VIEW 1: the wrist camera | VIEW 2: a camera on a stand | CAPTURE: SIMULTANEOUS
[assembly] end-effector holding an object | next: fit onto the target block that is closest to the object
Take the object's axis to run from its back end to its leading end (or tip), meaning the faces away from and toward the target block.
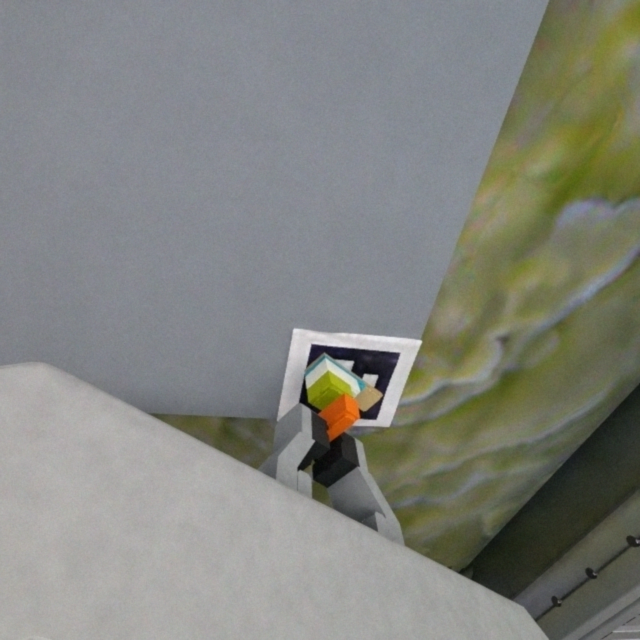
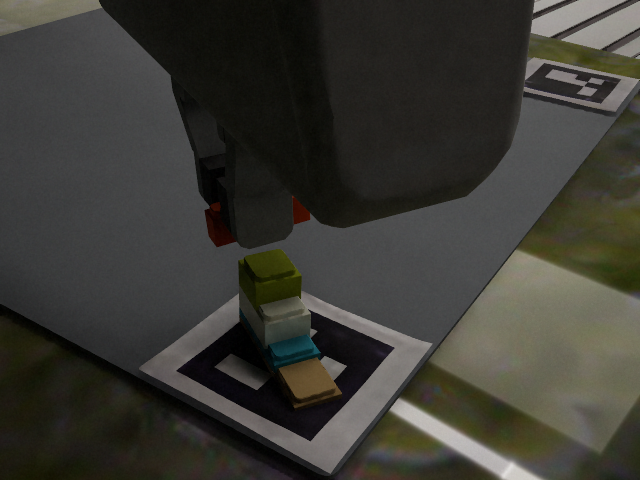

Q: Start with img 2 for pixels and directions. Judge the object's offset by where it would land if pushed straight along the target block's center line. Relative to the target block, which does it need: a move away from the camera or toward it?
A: toward
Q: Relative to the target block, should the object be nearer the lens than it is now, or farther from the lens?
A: Nearer
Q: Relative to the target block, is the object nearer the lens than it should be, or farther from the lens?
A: Farther
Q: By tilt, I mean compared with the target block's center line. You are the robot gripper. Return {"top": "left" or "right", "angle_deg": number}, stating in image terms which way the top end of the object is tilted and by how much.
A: {"top": "left", "angle_deg": 6}
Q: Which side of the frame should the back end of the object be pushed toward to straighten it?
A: Right
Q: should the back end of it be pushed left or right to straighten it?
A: right
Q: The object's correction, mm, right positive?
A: 3.0 mm
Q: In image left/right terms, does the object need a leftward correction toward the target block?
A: No
